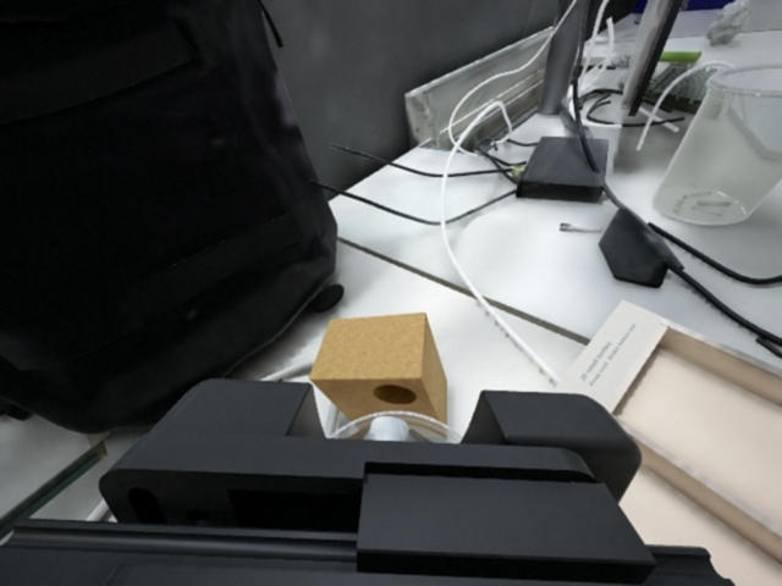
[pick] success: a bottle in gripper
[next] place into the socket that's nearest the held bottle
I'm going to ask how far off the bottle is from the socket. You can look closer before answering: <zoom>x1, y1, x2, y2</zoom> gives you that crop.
<zoom>330, 330, 460, 460</zoom>
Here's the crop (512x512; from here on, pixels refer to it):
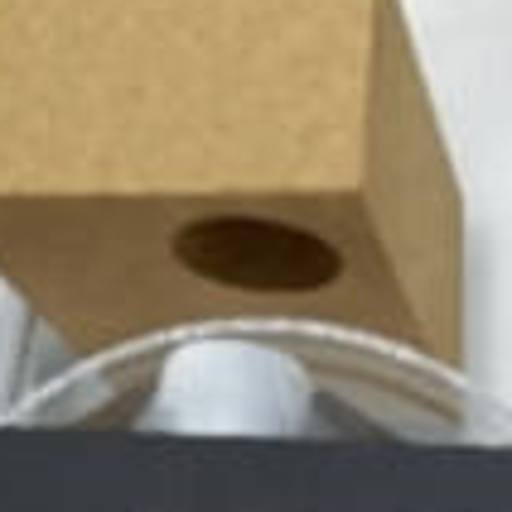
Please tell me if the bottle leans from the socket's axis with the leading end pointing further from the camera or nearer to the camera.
further
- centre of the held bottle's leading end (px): (237,373)
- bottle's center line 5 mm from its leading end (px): (233,409)
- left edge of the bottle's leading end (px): (164,362)
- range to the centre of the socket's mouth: 17.9 cm
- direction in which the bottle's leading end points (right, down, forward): [0.12, -0.63, 0.77]
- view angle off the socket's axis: 67°
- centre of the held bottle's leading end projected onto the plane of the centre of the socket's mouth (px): (253,261)
